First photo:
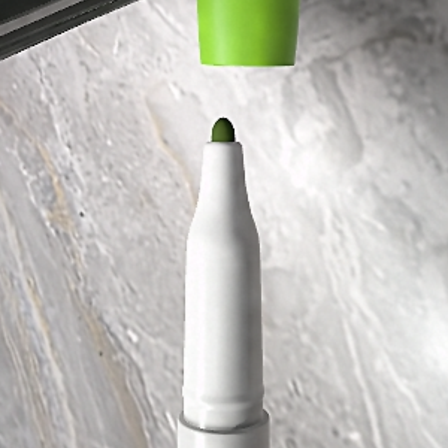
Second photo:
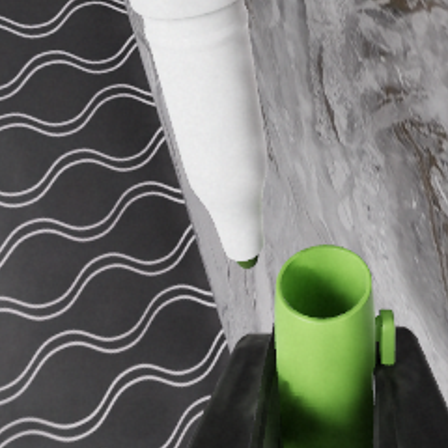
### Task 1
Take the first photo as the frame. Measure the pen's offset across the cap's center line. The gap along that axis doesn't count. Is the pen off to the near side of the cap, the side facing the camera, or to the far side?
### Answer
near
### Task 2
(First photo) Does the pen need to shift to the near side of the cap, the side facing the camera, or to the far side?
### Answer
far
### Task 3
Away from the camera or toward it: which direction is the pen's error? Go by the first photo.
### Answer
Toward the camera.
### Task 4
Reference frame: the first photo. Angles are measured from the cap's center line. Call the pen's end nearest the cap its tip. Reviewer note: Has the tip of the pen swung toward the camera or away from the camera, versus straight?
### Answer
The tip has swung 4.9° away from the camera.
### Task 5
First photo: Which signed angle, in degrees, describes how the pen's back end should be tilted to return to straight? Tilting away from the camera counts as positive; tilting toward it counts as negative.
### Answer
+4.9°
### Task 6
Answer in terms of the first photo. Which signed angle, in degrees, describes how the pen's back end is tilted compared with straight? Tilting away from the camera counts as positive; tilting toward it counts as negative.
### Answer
-4.9°
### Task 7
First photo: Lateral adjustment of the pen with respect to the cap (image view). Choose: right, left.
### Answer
Right
